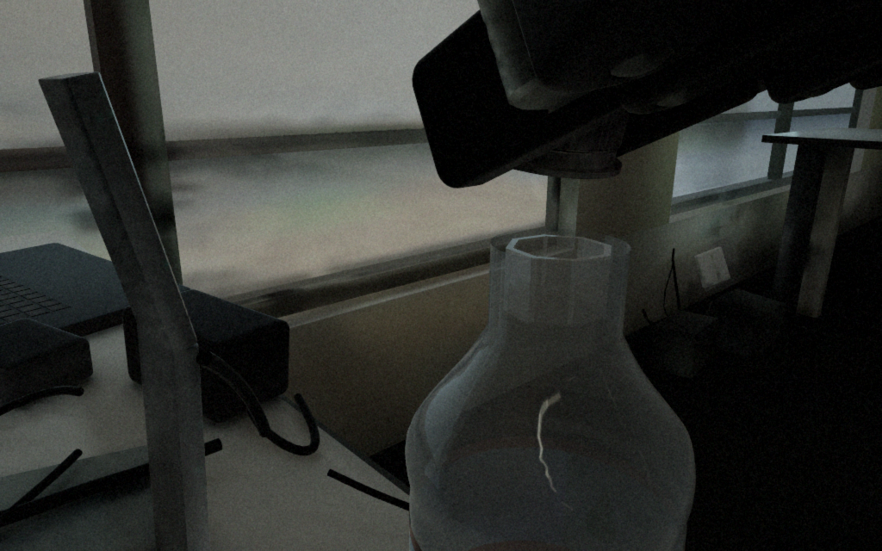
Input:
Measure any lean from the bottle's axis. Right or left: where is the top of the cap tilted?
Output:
right

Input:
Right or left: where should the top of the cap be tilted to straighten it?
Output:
left

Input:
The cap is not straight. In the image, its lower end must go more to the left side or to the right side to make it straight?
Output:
right

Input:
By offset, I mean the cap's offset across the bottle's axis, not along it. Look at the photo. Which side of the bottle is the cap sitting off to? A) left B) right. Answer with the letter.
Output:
A

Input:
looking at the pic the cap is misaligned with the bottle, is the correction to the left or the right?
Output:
to the right

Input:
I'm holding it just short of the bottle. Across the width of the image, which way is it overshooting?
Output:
To the left.

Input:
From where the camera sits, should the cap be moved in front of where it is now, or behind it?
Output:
behind

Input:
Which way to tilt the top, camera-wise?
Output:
Away from the camera.

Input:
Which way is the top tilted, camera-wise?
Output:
Toward the camera.
